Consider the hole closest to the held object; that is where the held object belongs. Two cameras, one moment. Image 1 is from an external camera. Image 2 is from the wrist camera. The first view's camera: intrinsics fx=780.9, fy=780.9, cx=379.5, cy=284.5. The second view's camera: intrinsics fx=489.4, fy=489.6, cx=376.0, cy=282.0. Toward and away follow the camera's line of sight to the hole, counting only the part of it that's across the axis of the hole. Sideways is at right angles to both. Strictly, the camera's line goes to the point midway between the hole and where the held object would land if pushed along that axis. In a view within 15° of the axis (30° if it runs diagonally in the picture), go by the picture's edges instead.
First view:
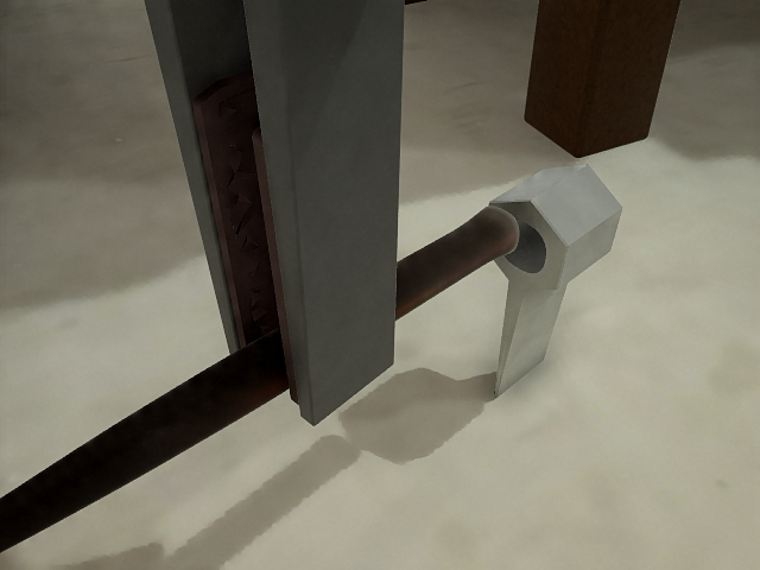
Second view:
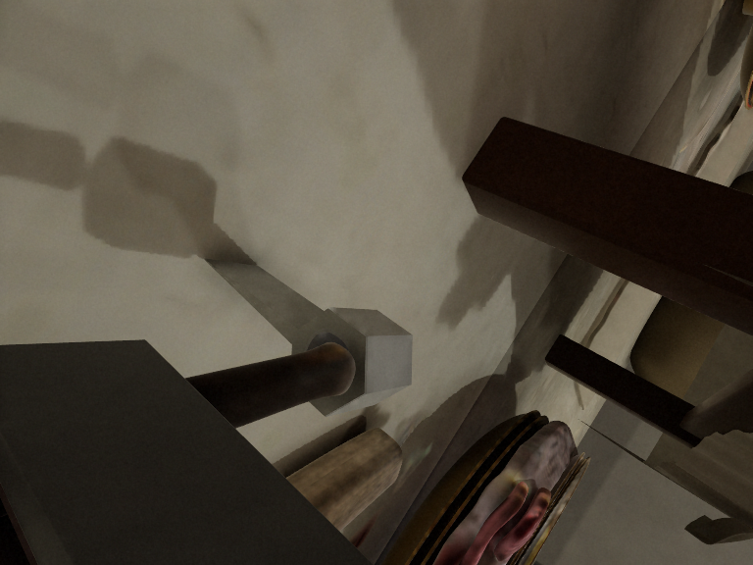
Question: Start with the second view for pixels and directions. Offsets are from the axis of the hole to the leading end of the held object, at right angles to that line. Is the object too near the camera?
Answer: Yes
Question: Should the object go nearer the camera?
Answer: No
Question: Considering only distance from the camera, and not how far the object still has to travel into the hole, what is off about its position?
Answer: It is too close to the camera
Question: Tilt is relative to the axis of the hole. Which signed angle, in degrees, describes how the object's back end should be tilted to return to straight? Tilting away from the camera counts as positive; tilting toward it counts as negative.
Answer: +2°
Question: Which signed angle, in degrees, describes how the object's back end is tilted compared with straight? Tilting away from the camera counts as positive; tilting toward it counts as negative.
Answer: -2°
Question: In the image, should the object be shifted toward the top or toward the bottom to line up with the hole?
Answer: Toward the top
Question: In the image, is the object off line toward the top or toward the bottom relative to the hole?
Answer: Toward the bottom
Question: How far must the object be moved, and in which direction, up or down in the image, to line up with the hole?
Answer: 2 mm up
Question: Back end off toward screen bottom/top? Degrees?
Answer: Toward screen bottom, 6°
